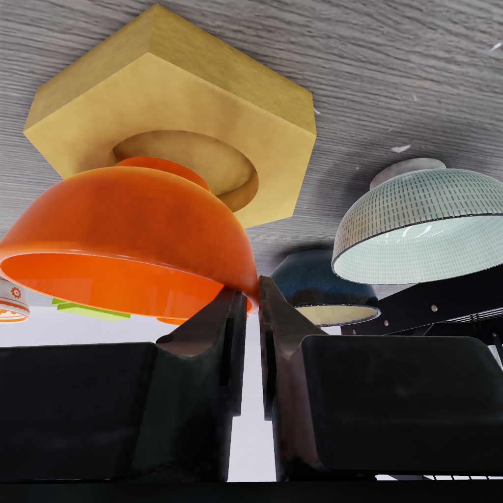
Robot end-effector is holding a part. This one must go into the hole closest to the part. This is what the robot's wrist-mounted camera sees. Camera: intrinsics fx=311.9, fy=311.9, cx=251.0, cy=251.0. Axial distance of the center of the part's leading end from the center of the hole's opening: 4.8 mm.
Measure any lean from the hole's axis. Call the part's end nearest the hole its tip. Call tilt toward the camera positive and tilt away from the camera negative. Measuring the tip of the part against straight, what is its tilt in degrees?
+2°

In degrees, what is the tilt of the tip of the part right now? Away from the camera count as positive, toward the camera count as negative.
-2°

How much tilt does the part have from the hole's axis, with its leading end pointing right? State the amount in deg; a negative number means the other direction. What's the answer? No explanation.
5

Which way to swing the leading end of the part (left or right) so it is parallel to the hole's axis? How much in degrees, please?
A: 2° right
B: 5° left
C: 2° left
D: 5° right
B

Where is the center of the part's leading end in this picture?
[163, 187]

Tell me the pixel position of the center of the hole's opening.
[185, 184]

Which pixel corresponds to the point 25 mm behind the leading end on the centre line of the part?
[154, 229]

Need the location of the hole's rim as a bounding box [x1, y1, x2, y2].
[105, 129, 259, 219]

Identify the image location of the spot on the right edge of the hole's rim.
[256, 194]

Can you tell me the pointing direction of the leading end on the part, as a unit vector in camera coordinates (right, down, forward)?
[0.08, -0.92, 0.38]

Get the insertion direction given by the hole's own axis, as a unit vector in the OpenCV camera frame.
[-0.01, -0.92, 0.38]

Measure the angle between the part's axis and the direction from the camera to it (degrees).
59

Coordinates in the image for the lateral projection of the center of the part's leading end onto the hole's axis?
[185, 191]

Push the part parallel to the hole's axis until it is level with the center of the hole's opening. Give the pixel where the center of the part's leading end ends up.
[164, 179]

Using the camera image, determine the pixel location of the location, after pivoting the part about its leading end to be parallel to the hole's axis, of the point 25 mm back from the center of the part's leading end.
[158, 229]
